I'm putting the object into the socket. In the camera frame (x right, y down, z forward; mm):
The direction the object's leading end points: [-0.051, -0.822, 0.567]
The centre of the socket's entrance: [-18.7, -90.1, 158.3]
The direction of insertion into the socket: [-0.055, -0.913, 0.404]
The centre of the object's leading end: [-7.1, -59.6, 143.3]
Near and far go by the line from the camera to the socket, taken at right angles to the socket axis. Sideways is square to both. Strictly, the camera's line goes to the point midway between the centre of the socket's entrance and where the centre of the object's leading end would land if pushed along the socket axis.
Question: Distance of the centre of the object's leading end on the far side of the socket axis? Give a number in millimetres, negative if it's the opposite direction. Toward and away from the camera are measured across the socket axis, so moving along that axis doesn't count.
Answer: -1.9
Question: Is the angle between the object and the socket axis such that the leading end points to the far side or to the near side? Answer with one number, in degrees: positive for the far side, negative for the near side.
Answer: +10.7
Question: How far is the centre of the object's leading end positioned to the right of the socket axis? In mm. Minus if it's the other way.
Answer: +9.6
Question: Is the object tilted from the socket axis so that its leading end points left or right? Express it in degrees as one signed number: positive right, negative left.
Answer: +0.7
